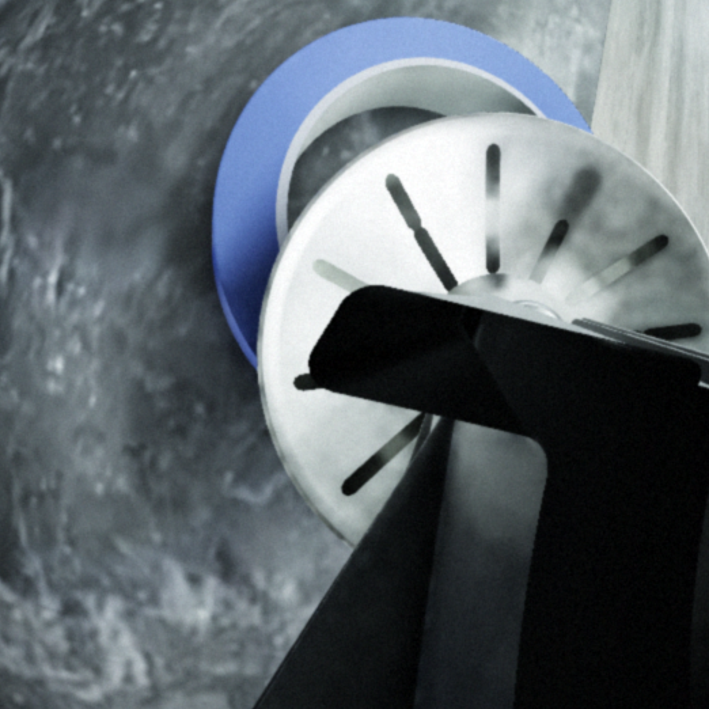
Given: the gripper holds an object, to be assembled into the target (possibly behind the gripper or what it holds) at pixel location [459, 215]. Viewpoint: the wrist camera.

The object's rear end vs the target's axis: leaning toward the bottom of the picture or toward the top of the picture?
Up
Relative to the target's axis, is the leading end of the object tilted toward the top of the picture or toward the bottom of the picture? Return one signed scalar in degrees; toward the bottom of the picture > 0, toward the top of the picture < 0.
5.2
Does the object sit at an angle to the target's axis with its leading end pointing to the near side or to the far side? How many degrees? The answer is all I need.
Far side, 17.9 degrees
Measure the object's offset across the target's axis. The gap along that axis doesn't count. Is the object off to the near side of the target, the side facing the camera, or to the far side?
near
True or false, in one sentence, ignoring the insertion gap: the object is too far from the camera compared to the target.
False, it is not too far from the camera.
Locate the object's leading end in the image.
(499, 353)
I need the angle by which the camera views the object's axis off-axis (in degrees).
12.9 degrees
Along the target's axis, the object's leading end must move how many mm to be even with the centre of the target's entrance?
16.1 mm
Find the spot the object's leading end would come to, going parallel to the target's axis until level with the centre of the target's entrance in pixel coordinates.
(460, 355)
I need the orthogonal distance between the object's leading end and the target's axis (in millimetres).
31.3 mm
